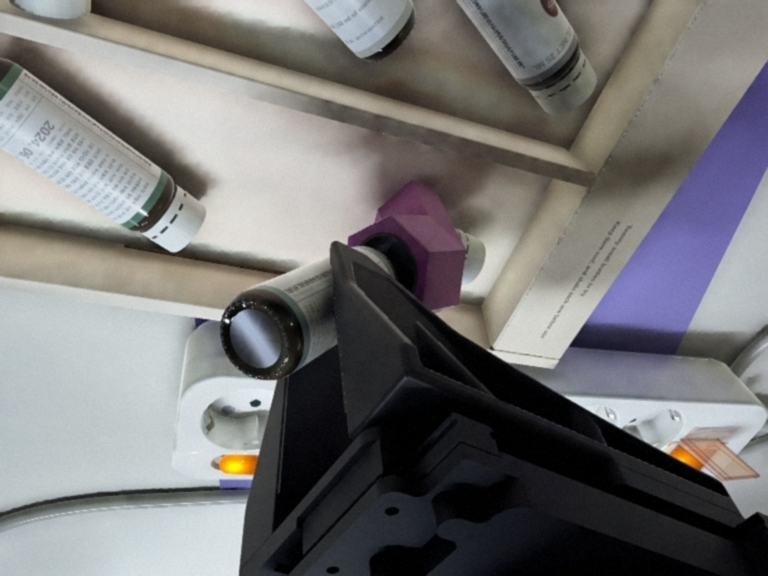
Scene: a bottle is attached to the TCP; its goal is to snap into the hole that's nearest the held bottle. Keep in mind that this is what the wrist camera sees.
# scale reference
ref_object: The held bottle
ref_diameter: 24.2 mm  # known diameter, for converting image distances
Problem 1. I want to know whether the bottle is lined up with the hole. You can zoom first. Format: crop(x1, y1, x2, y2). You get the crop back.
crop(120, 90, 470, 440)
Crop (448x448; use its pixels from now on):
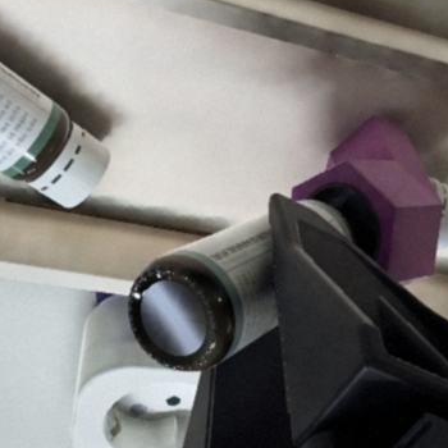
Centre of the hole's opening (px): (337, 234)
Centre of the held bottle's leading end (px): (327, 237)
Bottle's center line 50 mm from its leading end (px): (227, 290)
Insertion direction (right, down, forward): [0.58, -0.08, 0.81]
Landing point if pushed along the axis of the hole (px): (336, 236)
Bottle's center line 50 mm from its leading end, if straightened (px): (190, 251)

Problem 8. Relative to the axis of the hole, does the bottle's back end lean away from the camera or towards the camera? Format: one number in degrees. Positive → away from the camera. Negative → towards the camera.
-10

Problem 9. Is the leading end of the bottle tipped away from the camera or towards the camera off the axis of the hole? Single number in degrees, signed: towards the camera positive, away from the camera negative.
-10

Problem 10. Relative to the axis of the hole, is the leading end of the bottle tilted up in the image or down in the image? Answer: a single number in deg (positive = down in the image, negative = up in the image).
-10

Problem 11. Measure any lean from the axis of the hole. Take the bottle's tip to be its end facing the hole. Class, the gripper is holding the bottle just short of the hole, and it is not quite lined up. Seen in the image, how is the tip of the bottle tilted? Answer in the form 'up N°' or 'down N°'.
up 10°
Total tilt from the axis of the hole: 14°
